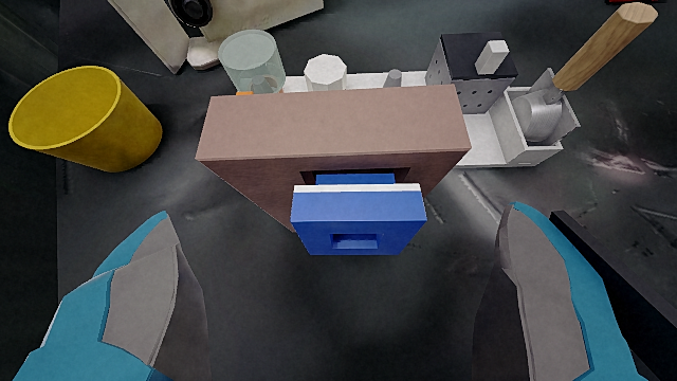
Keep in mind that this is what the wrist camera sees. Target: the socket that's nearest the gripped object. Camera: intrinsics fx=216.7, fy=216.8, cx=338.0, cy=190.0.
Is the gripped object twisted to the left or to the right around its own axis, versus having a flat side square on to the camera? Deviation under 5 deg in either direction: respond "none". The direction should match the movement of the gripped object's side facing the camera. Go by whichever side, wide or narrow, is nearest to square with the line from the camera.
none
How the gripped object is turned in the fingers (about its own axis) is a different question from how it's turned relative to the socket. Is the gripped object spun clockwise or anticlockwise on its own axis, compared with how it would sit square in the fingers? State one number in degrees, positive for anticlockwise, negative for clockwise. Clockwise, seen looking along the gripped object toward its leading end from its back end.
-1
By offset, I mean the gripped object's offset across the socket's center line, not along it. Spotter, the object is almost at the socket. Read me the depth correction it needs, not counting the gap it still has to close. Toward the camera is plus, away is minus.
-7.2 mm
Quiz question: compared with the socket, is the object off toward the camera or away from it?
Toward it
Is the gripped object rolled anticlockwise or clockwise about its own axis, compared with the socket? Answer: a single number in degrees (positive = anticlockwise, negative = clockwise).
-1
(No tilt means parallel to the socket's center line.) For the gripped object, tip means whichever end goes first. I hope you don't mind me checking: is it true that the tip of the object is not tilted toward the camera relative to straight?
Yes
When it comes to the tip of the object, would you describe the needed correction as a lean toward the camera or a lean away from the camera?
Toward
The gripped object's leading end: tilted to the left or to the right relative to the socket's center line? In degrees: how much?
0 deg
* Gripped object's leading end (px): [353, 192]
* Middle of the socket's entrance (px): [353, 189]
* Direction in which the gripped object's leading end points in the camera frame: [0.00, -0.86, 0.50]
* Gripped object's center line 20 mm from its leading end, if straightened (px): [355, 236]
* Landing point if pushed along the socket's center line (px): [353, 184]
